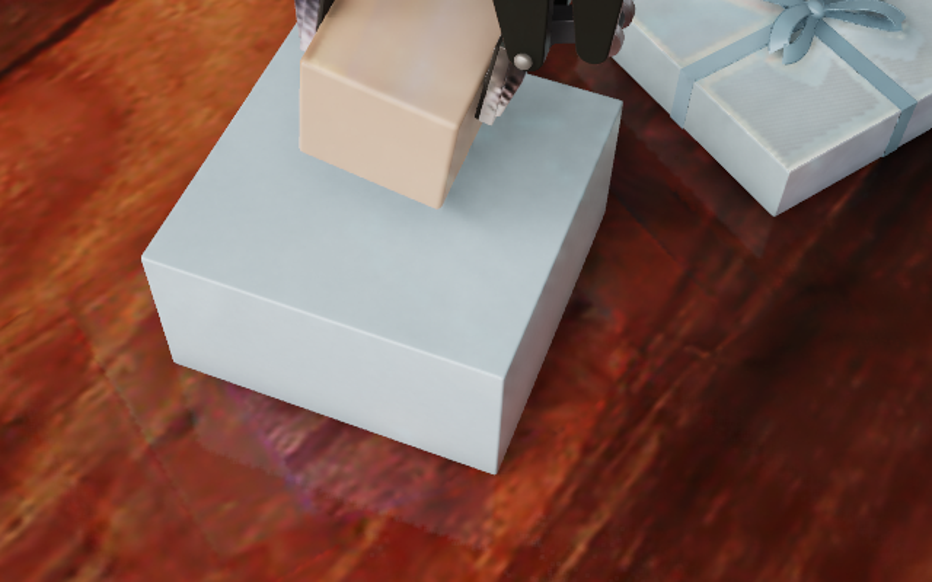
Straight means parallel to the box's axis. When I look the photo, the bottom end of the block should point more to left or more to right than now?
right

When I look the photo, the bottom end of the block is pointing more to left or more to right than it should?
left

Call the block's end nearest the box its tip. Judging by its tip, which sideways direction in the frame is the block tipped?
Left

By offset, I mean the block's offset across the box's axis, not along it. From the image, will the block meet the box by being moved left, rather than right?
Yes

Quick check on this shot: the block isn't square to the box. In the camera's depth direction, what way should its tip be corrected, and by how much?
Toward the camera, 12°

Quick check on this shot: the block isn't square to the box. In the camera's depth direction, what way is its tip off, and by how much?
Away from the camera, 12°
